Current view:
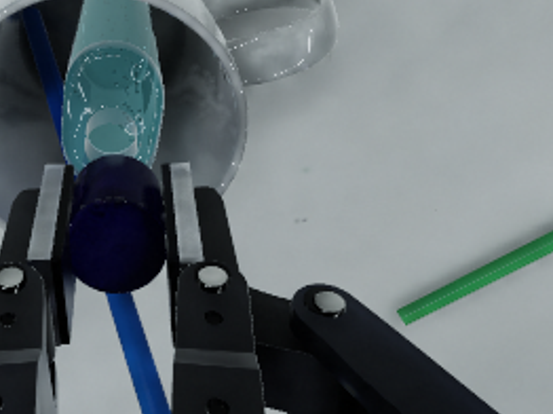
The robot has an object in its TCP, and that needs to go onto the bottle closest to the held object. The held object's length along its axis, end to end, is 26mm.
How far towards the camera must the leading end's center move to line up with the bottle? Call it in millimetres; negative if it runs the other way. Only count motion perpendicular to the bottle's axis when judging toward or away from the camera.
0
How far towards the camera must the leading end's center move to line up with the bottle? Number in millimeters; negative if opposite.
0
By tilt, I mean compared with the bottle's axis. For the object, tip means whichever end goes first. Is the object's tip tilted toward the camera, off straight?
No.
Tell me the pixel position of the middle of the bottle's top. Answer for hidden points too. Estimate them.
[112, 131]
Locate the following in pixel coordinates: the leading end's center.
[116, 195]
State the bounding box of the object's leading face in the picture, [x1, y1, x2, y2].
[72, 153, 161, 234]
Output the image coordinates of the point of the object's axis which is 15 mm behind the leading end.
[115, 223]
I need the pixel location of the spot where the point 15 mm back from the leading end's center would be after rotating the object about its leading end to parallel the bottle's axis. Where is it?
[116, 230]
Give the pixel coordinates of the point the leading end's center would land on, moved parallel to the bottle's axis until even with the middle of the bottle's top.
[118, 133]
